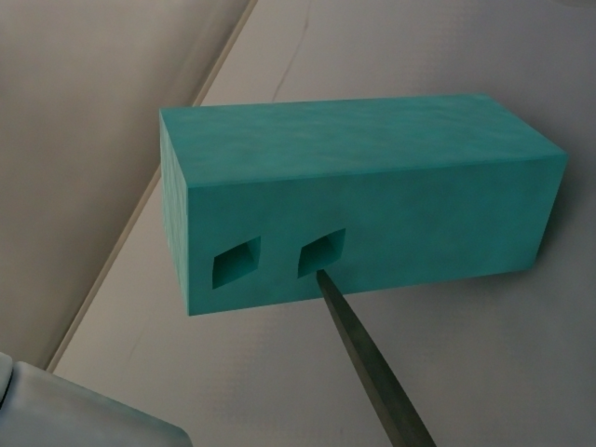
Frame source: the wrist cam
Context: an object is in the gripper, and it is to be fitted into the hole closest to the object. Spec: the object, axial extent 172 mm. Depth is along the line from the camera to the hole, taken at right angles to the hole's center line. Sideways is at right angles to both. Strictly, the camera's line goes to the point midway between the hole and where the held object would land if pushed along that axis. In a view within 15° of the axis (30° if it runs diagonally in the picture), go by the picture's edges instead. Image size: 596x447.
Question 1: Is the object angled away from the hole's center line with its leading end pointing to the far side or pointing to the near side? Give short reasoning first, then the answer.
Leading end at (318, 272)
30 mm back along its center line: (381, 387)
If it were straight, that would be at (378, 379)
The difference has a component of 9.4 px to the far side
At about 3.79 px/mm, that's 9.4 / 3.79 = 2.5 mm
Its rear end leans asin(2.5 / 30) = 5° that way, so its leading end points to the near side
Answer: Near side
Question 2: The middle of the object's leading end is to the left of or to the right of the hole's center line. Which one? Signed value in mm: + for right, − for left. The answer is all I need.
-2.3
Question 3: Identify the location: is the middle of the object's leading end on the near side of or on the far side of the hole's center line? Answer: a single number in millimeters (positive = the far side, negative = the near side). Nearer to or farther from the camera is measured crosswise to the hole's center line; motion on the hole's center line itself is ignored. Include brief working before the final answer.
Leading end at (318, 272), hole at (321, 253)
Gap along the axis ≈ 0.9 mm
Pushed straight in, it lands at (317, 269)
Its miss has a component of 12.3 px to the far side
Scale that way ≈ 3.77 px/mm
Offset = 12.3 / 3.77 = 3.3 mm
Answer: 3.3
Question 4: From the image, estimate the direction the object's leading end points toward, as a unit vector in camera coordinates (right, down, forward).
[-0.33, -0.59, 0.74]
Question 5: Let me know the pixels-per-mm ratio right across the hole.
5.1
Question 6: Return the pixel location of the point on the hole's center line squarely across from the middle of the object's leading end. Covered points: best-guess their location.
(322, 255)
